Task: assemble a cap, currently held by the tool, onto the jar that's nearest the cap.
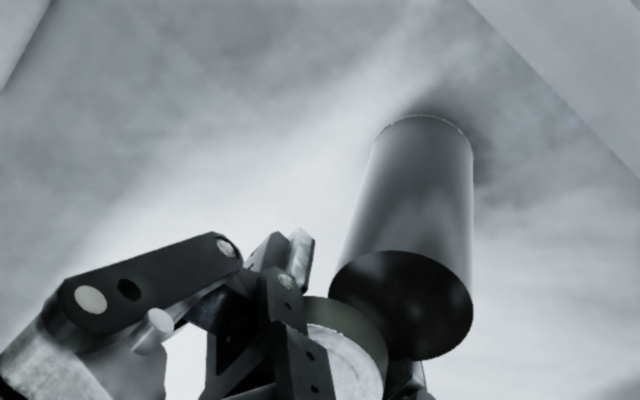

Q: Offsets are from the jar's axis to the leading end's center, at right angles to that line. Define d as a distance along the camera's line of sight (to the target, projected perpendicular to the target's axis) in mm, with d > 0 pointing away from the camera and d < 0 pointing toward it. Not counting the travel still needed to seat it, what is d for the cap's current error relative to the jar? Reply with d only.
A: 20.4
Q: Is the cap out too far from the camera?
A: Yes
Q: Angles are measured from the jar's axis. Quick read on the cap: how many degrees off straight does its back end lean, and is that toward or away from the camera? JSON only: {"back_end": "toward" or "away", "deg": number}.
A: {"back_end": "toward", "deg": 3}
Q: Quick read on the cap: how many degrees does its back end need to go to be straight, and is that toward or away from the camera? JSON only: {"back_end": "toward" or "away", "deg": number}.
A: {"back_end": "away", "deg": 3}
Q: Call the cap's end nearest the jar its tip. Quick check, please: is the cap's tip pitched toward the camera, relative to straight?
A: No
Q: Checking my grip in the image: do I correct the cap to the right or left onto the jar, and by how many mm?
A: Right, 19.3 mm
